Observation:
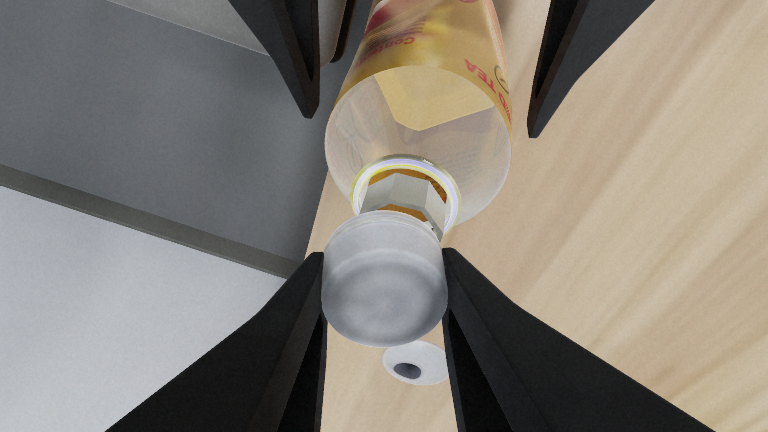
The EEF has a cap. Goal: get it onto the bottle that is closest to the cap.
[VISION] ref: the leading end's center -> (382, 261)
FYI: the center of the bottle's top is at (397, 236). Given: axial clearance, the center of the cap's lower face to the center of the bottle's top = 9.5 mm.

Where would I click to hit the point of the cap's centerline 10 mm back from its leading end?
(384, 287)

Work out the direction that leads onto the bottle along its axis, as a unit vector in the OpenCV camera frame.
[0.16, -0.60, 0.79]

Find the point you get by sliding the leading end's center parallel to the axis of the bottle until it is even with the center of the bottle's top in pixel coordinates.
(388, 237)

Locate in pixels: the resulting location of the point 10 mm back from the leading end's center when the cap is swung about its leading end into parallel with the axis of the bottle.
(376, 290)

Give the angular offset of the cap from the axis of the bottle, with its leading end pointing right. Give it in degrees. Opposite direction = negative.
-10

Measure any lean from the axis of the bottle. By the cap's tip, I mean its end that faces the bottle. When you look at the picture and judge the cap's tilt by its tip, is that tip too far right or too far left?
The tip is too far left.

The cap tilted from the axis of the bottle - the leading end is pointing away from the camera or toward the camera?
away

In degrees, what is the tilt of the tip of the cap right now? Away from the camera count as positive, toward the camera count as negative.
+7°

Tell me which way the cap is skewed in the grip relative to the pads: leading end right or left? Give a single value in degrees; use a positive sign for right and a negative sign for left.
0

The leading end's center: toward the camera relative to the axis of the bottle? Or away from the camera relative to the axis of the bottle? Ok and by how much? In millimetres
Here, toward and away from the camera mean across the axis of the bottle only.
away, 1.1 mm

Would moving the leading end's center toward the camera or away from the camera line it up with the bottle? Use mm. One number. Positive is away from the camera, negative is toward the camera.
-1.1

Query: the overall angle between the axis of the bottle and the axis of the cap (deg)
12°
